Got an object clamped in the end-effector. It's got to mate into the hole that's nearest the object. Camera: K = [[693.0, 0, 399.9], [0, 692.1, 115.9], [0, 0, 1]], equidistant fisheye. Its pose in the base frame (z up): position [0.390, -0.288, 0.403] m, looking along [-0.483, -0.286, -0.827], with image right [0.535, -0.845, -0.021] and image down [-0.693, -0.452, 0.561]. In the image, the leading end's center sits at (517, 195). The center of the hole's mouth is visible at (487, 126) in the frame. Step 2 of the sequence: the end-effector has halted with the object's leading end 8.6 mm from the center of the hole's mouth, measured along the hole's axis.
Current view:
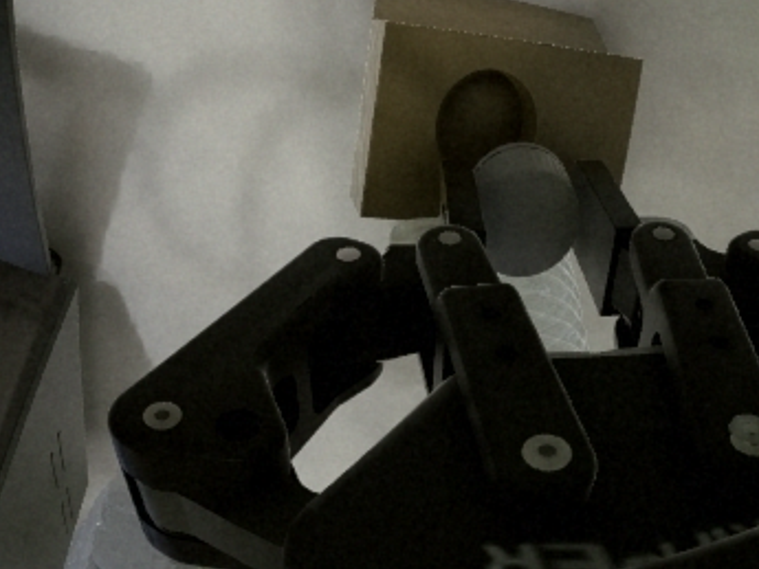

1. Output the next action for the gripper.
Tilt the object's rear end 13° to the right and 9° toward the top of the picture, pivoting on its leading end. Shift the object 6 mm to the left and 17 mm toward the top of the picture. Then slide it straight in.
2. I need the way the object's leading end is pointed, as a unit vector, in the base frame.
[-0.22, -0.14, -0.96]
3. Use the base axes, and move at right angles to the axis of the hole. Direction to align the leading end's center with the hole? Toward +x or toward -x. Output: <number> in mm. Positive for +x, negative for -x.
10
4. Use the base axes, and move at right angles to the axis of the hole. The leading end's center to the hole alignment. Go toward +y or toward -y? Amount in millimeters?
13 mm +y
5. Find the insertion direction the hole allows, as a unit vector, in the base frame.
[-0.46, -0.03, -0.89]
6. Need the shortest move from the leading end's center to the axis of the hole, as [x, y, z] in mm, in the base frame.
[10.1, 13.1, -5.7]
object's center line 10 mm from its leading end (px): (522, 213)
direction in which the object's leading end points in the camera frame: [0.02, -0.32, 0.95]
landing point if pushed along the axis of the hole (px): (505, 187)
